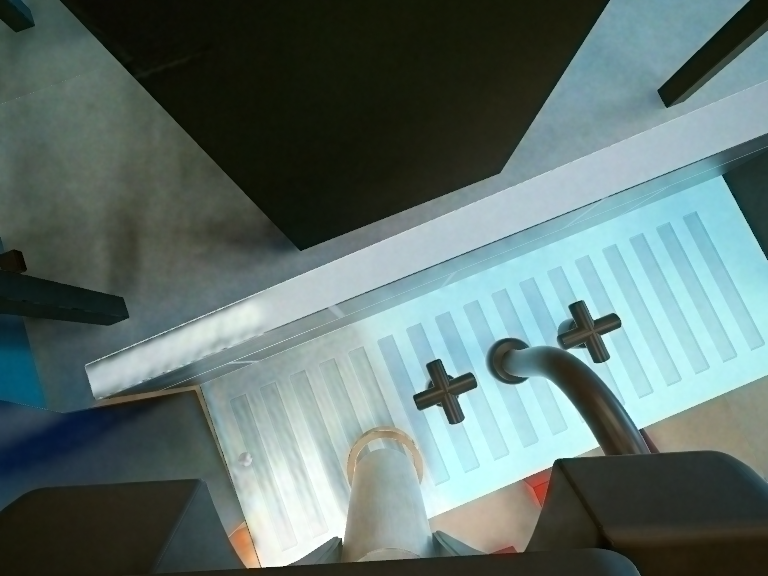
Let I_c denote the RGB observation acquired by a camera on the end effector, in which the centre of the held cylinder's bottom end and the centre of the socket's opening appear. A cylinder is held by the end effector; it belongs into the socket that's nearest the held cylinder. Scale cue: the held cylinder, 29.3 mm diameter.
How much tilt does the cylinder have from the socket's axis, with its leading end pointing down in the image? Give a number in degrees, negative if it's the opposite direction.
-6
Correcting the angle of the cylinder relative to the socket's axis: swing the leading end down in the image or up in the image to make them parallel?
down
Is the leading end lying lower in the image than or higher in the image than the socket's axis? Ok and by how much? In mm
3.6 mm higher
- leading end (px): [385, 480]
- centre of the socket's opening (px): [385, 469]
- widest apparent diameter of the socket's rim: 64 px
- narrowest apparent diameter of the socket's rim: 61 px
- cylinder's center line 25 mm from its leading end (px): [386, 504]
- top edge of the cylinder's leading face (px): [385, 447]
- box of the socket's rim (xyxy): [354, 438, 415, 502]
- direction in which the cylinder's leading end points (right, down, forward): [-0.01, 0.05, 1.00]
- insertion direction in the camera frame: [0.00, 0.15, 0.99]
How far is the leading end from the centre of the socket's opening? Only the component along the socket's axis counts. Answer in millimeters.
Can't tell exactly when looking along the axis: roughly 17 to 44 mm. A side view would help.
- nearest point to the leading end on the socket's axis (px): [385, 489]
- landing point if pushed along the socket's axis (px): [385, 462]
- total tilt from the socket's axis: 6°
